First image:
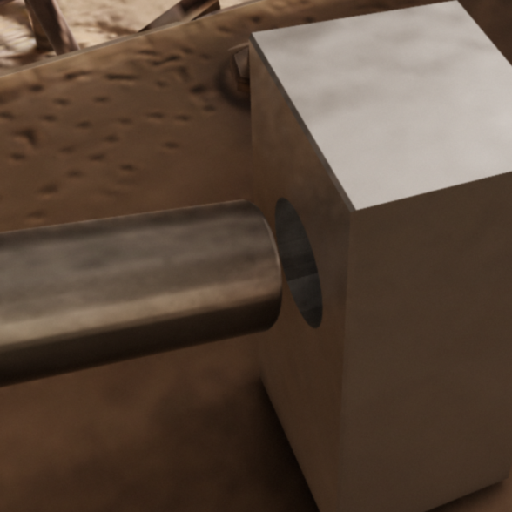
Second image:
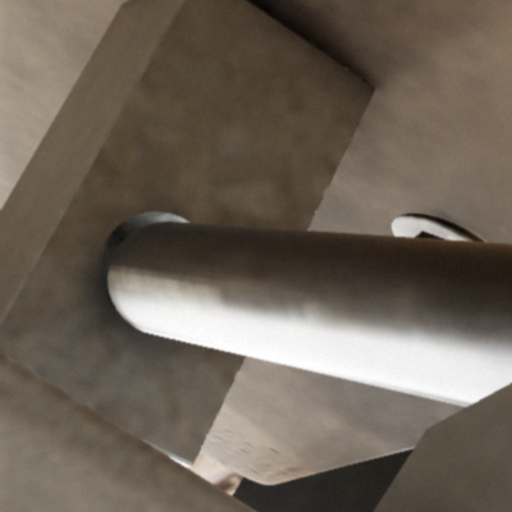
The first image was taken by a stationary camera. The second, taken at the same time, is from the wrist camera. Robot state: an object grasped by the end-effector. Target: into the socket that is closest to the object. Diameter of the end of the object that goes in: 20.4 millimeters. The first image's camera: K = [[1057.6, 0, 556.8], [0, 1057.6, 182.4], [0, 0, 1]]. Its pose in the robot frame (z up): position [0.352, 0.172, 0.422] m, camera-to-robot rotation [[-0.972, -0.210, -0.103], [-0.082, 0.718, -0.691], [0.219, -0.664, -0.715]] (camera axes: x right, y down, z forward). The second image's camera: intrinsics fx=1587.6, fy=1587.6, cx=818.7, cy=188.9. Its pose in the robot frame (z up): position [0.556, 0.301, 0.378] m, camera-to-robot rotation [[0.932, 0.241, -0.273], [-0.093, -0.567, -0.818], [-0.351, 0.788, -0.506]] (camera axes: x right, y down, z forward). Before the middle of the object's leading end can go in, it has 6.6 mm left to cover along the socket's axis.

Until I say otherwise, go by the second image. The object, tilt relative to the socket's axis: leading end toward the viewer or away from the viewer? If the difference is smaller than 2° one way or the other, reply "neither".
away

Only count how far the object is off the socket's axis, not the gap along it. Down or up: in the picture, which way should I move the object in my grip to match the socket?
up

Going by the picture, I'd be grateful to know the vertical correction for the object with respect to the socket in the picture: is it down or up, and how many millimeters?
Up, 1.7 mm

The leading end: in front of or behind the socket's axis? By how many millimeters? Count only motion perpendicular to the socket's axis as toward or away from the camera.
in front, 2.0 mm

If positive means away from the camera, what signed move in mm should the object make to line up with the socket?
+2.0 mm

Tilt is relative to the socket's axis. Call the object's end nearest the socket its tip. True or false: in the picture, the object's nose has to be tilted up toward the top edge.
False

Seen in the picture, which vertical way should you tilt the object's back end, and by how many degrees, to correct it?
Up, 6.0°
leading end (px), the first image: (256, 264)
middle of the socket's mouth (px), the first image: (297, 263)
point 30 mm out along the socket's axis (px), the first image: (93, 317)
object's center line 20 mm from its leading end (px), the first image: (118, 288)
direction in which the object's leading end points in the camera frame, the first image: [0.80, -0.12, 0.59]
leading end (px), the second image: (166, 278)
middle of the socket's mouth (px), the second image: (159, 269)
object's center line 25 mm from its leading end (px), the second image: (218, 285)
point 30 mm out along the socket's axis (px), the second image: (238, 255)
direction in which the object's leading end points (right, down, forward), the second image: [-0.65, -0.01, 0.76]
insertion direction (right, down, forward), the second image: [-0.72, 0.12, 0.68]
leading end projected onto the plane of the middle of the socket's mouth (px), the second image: (150, 281)
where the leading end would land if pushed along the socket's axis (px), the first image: (298, 253)
